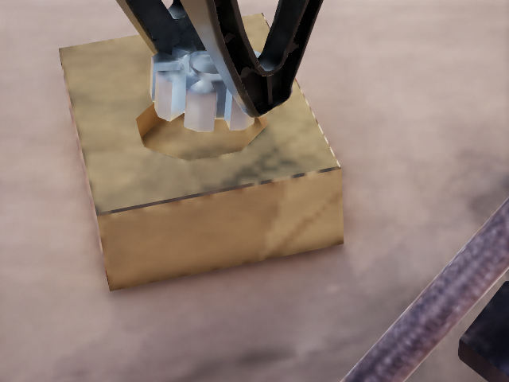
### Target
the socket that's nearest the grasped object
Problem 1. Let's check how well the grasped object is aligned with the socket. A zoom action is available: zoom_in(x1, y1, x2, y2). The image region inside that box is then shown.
zoom_in(90, 0, 400, 310)
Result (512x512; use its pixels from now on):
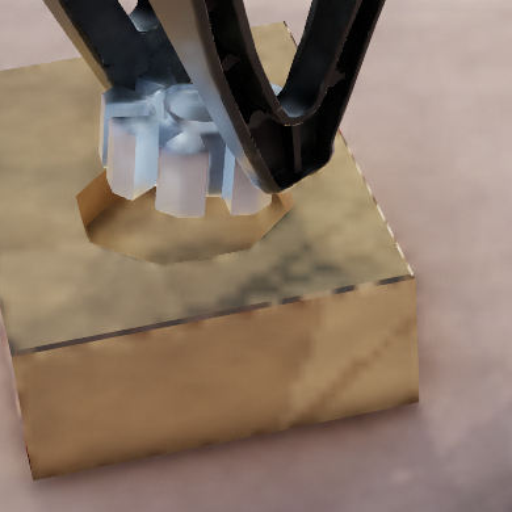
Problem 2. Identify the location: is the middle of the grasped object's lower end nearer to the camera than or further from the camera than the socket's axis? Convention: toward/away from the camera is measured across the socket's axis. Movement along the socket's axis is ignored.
Nearer
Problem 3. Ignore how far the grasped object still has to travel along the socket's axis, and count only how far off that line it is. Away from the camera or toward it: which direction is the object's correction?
Away from the camera.
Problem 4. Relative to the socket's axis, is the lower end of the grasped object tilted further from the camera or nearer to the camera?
Nearer
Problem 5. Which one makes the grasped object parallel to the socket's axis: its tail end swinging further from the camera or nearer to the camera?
Nearer
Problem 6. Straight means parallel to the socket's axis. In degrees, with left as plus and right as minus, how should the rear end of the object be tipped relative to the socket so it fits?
+8.8°
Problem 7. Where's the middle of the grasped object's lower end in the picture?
(197, 171)
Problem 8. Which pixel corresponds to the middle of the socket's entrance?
(184, 200)
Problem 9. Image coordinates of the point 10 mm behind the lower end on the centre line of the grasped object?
(201, 117)
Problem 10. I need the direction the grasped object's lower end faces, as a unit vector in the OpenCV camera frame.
[-0.08, 0.85, 0.53]
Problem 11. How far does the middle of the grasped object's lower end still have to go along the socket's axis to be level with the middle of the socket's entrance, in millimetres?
10.4 mm
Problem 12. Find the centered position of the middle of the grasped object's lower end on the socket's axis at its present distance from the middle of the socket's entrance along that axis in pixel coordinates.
(178, 148)
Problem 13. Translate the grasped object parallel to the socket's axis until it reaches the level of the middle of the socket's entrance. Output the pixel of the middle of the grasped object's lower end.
(202, 224)
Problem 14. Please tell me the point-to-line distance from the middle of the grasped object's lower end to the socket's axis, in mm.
8.2 mm
